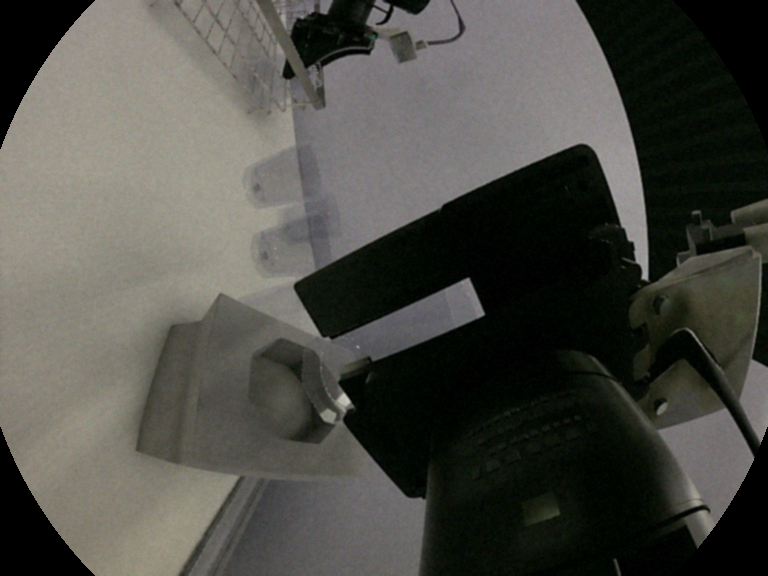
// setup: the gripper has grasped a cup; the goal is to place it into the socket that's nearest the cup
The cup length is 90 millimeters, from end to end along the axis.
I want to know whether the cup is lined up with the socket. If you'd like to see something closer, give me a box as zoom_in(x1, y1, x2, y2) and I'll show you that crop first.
zoom_in(190, 270, 410, 490)
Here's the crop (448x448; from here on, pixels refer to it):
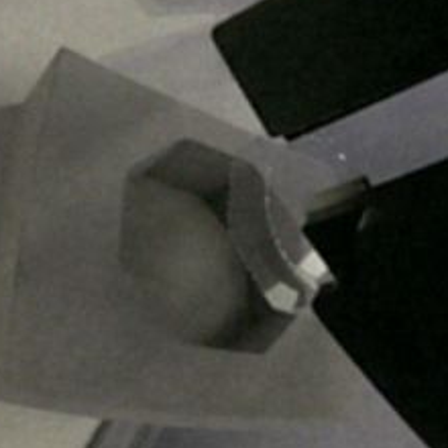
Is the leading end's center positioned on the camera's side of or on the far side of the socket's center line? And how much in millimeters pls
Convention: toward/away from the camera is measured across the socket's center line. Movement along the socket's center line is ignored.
13.7 mm to the far side
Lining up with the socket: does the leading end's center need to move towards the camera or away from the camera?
towards
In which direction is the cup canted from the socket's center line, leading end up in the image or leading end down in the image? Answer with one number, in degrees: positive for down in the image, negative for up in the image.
-10
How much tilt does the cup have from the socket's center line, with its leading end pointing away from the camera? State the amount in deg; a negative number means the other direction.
-3
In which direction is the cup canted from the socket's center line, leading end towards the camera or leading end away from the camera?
towards
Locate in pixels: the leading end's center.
(300, 220)
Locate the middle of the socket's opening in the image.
(220, 243)
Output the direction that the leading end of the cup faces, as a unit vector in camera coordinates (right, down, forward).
[-0.84, 0.38, 0.37]
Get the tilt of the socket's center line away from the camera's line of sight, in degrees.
40
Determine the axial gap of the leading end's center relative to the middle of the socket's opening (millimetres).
23.2
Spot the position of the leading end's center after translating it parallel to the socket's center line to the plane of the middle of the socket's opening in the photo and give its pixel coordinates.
(256, 244)
